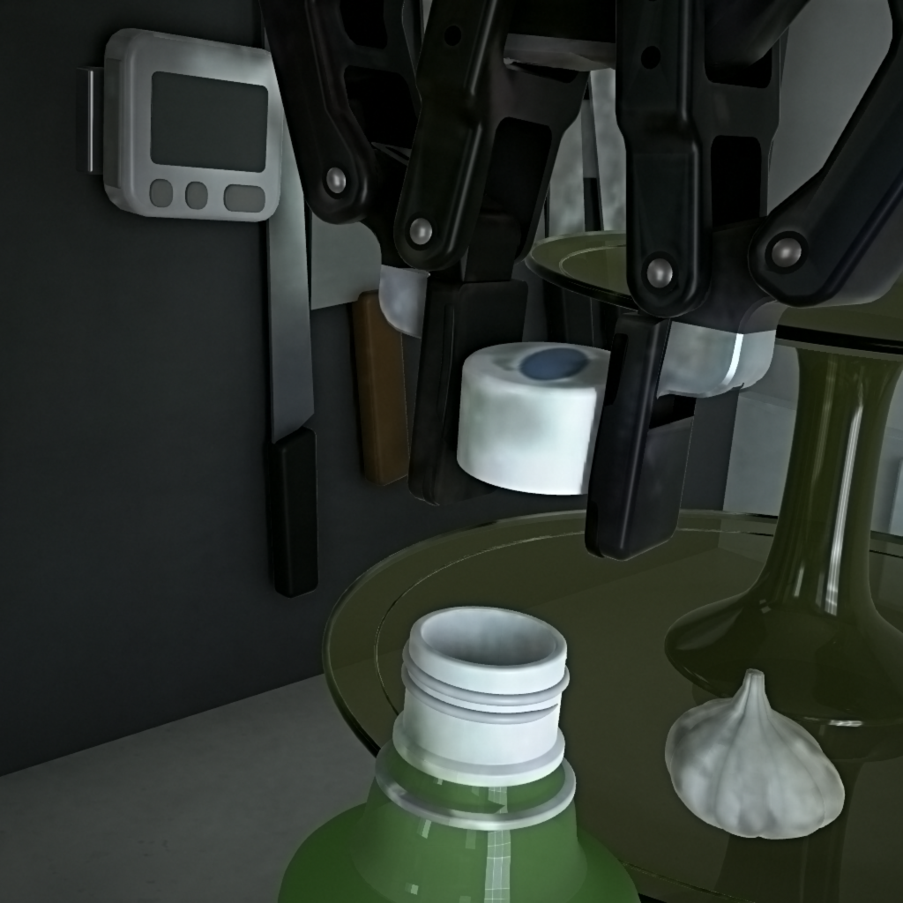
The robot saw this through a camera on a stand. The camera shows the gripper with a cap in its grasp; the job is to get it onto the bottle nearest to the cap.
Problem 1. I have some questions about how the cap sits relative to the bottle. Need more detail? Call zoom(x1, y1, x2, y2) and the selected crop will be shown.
zoom(240, 330, 750, 840)
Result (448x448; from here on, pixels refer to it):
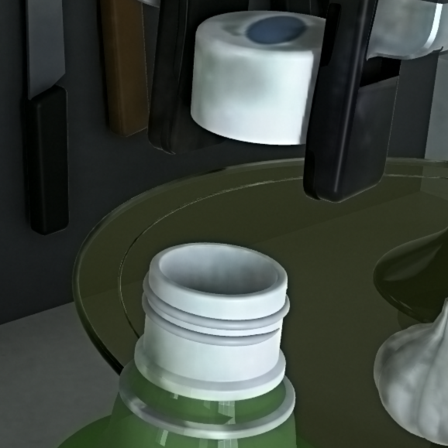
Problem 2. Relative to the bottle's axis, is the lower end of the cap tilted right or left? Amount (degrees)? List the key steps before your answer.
Lower end at [270, 116]
10 mm back along its center line: [273, 65]
If it were straight, that would be at [275, 65]
The difference has a component of 1.6 px left
At about 5.4 px/mm, that's 1.6 / 5.4 = 0.3 mm
Its top leans asin(0.3 / 10) = 2° that way, so its lower end points right
So: Right, 2°
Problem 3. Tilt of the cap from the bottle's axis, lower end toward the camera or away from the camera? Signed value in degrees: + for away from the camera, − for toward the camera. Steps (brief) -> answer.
If it were straight, the cap would be seen about 74° from end-on
It's seen about 70° from end-on
Its top leans 74 - 70 = 4° toward the camera, so its lower end points away from the camera
So: 4
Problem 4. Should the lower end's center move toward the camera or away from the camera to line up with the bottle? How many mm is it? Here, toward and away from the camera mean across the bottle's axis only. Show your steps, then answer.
Lower end at [270, 116], bottle at [218, 267]
Gap along the axis ≈ 27.2 mm
Pushed straight on, it lands at [256, 250]
Its miss has a component of 21.1 px away from the camera
Scale that way ≈ 2.03 px/mm
Offset = 21.1 / 2.03 = 10.4 mm
So: Toward, 10.4 mm
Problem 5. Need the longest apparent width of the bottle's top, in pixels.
138 px
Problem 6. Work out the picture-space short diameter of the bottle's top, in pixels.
54 px
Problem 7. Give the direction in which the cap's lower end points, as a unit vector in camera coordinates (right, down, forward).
[-0.04, 0.94, 0.33]
